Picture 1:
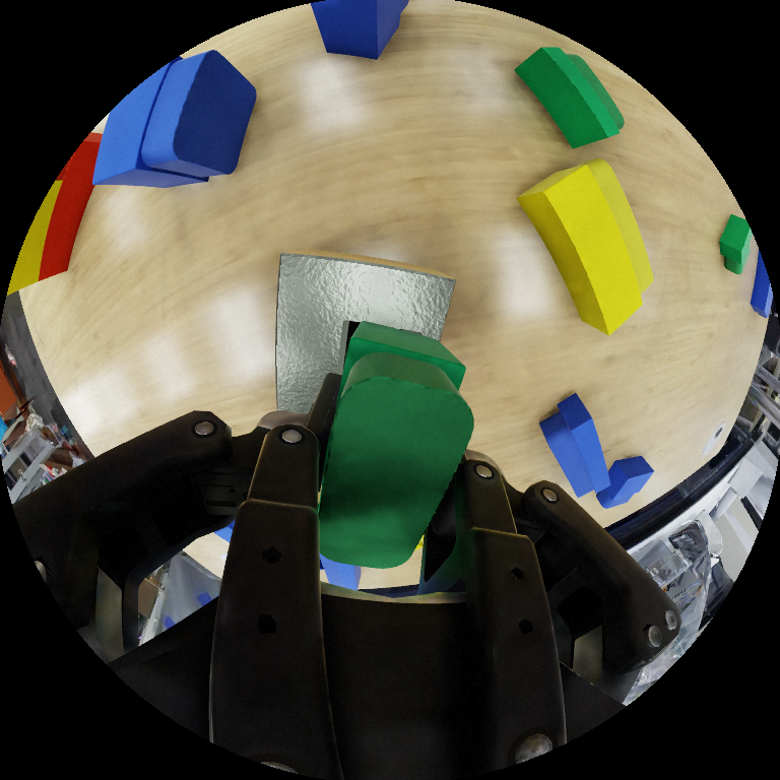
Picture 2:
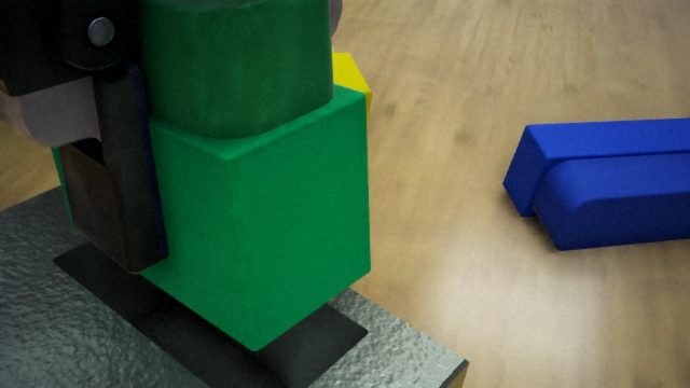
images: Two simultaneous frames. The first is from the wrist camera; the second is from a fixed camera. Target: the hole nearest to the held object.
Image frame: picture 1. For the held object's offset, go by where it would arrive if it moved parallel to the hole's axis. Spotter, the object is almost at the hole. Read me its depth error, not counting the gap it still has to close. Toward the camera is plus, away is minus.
+1.7 mm
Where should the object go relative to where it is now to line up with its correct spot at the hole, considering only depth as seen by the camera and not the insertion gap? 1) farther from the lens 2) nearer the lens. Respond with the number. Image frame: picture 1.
1
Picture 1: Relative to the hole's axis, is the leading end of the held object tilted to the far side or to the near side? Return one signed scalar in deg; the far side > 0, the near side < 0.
9
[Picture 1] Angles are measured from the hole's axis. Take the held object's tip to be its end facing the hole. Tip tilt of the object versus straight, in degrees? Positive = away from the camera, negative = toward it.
+9°
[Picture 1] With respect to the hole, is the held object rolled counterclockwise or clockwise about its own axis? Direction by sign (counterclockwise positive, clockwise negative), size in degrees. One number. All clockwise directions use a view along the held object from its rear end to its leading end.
-4
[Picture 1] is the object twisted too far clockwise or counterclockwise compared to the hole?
clockwise
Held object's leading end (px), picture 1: (380, 402)
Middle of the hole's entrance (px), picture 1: (371, 394)
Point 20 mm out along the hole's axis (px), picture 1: (369, 420)
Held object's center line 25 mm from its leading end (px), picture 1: (381, 432)
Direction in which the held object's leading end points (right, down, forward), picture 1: [-0.03, -0.36, 0.93]
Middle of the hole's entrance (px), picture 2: (206, 295)
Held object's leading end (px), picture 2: (213, 247)
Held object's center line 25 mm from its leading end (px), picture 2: (195, 142)
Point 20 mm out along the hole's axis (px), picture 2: (205, 221)
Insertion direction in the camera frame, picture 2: [-0.10, 0.82, 0.57]
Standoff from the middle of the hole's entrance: 9.6 mm
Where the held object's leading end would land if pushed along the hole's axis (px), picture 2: (213, 281)
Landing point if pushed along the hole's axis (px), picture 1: (380, 391)
